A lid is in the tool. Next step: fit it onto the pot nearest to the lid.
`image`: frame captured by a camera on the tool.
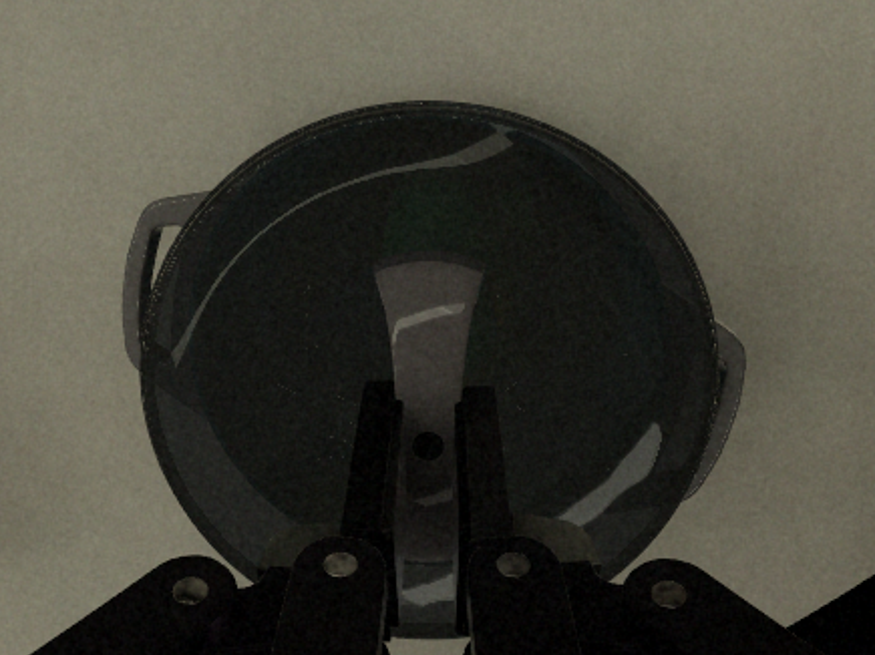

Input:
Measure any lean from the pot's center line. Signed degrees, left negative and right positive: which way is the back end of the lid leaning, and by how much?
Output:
+5.4°

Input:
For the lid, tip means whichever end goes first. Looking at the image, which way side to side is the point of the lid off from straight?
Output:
Left

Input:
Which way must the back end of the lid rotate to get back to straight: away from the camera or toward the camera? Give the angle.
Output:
Away from the camera, 2.9°

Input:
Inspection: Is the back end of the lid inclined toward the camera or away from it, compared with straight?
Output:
The back end is inclined 2.9° toward the camera.

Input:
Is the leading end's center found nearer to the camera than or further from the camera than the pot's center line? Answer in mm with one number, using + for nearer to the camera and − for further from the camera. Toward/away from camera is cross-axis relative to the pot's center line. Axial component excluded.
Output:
4.6

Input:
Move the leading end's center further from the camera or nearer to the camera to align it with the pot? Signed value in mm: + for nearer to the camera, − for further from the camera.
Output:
-4.6

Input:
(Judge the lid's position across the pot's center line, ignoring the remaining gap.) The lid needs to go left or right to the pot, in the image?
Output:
Left
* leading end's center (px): [429, 401]
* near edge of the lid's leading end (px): [514, 112]
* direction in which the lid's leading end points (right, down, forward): [0.00, -0.14, 0.99]
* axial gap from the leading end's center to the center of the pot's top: 27.4 mm
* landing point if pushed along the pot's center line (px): [442, 351]
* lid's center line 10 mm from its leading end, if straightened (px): [422, 424]
